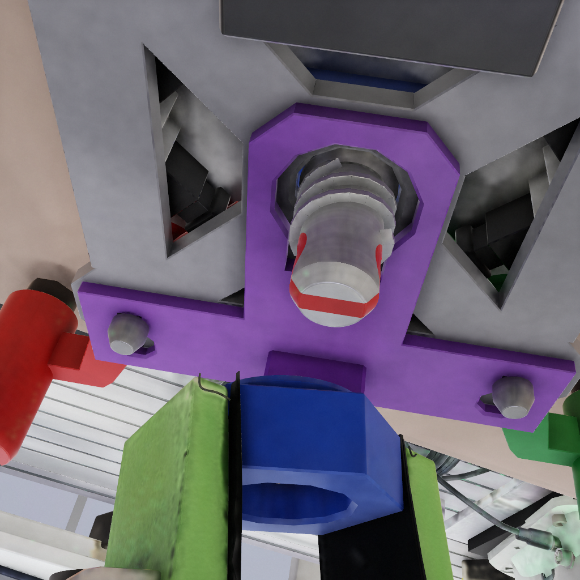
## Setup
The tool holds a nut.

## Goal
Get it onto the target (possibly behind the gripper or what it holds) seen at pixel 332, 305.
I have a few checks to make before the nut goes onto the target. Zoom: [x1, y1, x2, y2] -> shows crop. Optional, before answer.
[120, 260, 440, 580]
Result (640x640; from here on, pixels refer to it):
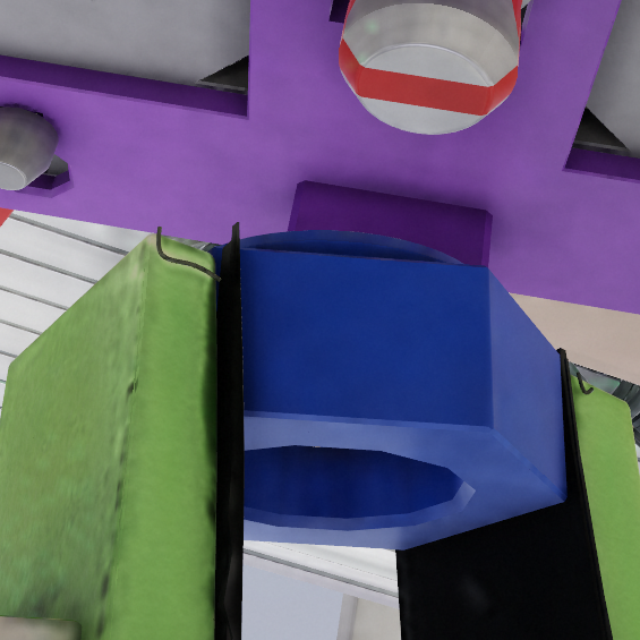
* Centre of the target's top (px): [423, 91]
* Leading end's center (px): [332, 297]
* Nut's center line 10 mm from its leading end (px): [327, 415]
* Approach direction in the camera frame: [0.15, -0.74, 0.66]
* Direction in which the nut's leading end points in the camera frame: [0.04, -0.83, 0.56]
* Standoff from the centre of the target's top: 0.017 m
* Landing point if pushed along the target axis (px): [359, 141]

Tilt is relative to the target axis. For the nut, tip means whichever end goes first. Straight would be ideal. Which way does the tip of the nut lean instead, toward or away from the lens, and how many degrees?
Toward the lens, 7.6°

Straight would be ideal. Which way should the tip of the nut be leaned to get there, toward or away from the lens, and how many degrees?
Away from the lens, 7.6°

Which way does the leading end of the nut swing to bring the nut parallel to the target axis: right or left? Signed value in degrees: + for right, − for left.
+6.9

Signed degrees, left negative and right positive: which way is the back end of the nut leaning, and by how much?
+6.9°

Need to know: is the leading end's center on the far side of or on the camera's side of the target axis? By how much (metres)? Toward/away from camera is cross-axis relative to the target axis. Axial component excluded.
0.008 m to the far side

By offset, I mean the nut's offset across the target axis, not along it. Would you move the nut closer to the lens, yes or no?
Yes
